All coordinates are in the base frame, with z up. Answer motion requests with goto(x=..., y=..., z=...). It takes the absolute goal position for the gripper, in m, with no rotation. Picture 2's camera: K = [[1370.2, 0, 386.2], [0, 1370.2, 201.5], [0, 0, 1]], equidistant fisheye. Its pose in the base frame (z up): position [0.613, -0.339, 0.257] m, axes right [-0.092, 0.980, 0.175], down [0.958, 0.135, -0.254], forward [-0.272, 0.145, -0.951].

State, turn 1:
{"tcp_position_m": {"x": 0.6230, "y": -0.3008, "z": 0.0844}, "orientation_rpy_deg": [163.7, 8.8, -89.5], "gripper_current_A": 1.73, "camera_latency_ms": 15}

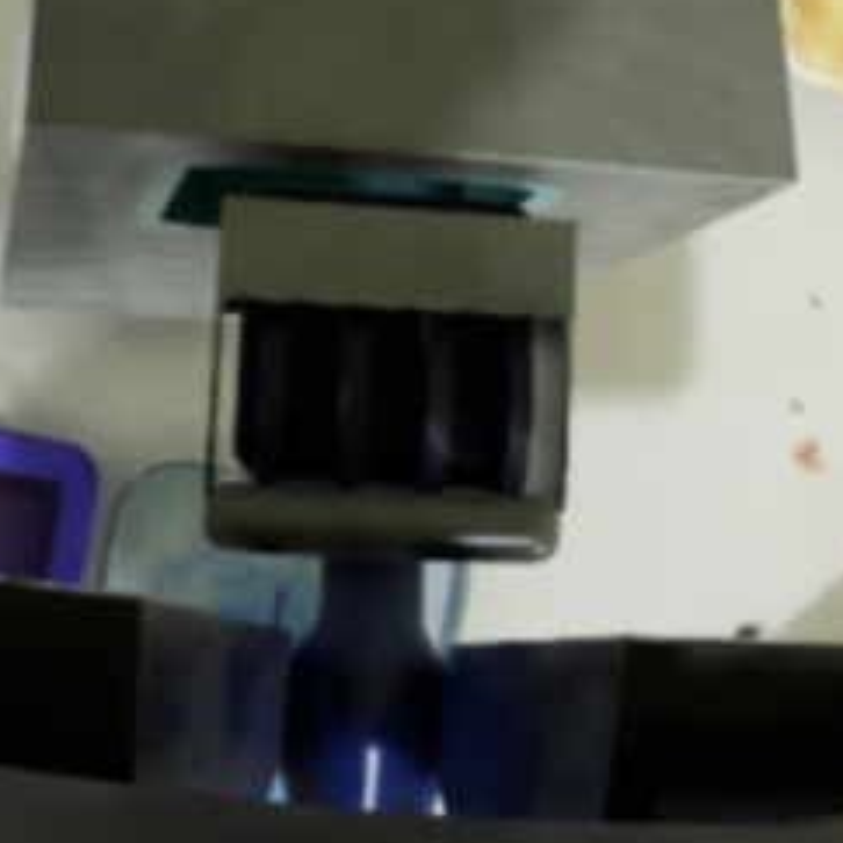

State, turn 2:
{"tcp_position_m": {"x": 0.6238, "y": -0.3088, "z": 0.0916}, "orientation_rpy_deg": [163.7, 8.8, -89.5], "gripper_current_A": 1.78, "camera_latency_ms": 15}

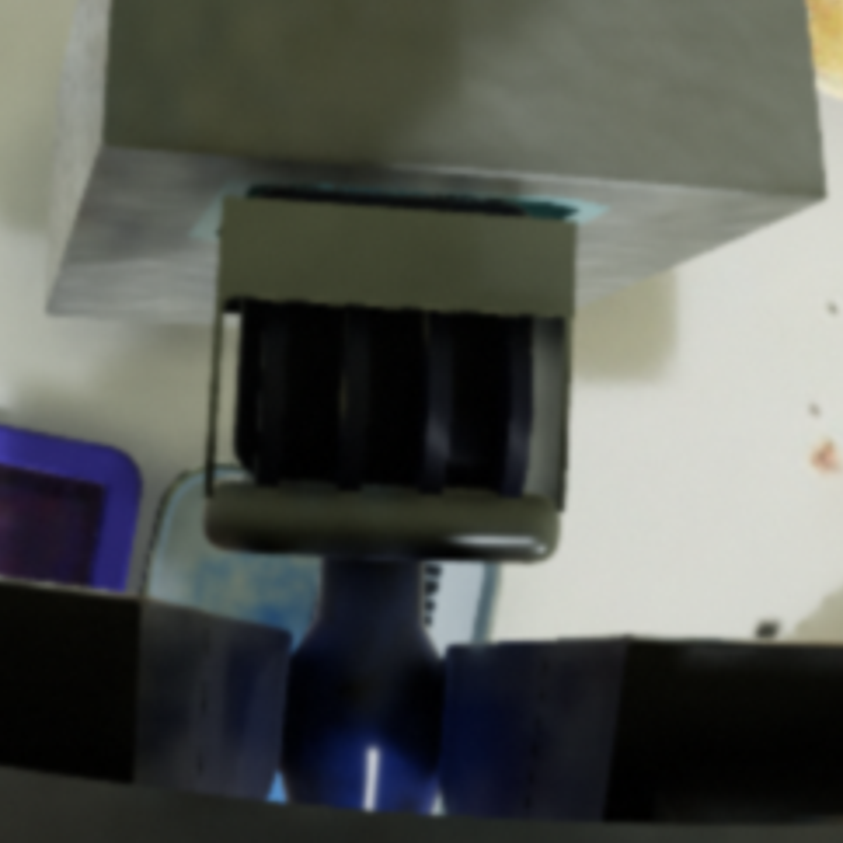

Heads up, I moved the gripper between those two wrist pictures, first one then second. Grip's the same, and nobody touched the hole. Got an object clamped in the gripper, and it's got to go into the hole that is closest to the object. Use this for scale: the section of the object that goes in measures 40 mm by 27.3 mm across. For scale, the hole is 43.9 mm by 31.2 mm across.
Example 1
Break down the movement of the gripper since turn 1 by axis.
{"x": 0.0008, "y": -0.0080, "z": 0.0072}
